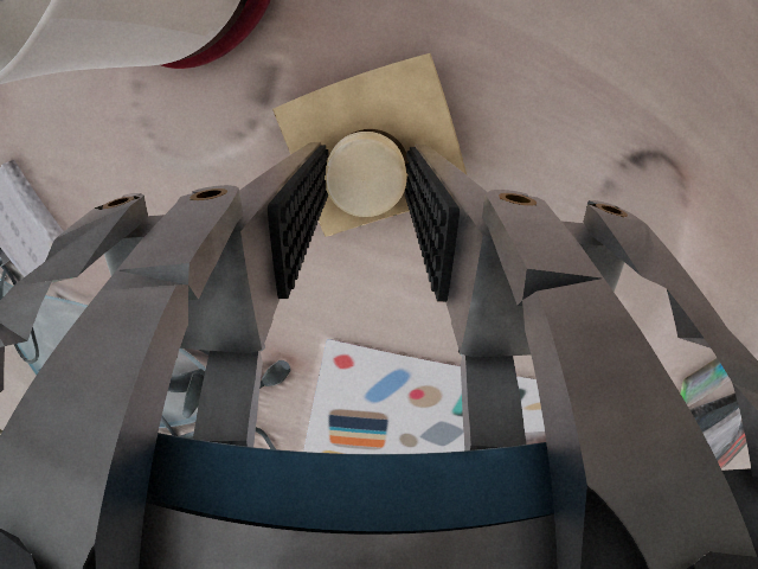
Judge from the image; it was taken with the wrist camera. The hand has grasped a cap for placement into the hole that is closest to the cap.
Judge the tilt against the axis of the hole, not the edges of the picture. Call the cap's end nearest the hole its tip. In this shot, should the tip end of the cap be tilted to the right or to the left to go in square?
It should be tilted to the right.

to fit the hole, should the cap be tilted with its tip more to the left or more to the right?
right

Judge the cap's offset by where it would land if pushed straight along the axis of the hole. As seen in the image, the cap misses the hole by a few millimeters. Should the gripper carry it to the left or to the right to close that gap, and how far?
To the right, 1.6 mm

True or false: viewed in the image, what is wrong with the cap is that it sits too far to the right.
False
